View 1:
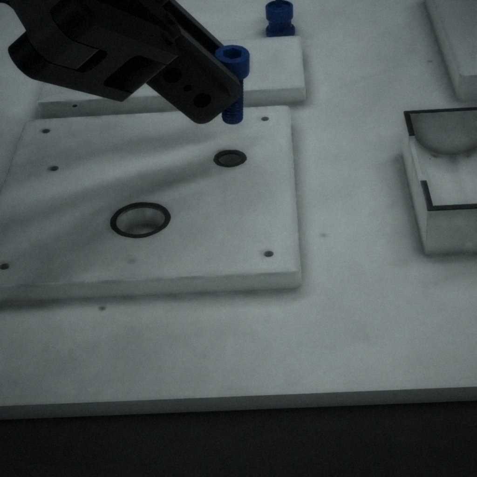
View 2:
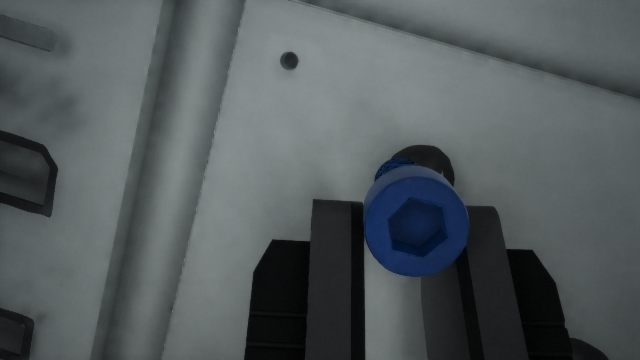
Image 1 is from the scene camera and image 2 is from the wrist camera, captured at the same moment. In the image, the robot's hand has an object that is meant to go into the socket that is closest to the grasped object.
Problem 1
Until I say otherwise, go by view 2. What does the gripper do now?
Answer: Tilt the object's tail end 5 deg left and 3 deg down in the image, pivoting on its leading end. Shift the object 3 mm right and 3 mm down in the image. Then push it straight in.
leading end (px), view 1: (232, 118)
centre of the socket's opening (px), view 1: (230, 158)
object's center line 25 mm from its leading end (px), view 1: (232, 61)
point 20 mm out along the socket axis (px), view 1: (226, 113)
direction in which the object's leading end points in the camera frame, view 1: [0.00, 0.75, 0.66]
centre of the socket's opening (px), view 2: (419, 178)
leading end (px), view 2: (399, 182)
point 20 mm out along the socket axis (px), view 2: (418, 208)
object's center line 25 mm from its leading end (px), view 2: (411, 220)
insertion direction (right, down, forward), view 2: [0.15, -0.23, 0.96]
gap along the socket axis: 15 mm
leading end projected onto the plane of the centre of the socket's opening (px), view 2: (402, 162)
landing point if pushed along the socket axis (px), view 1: (235, 152)
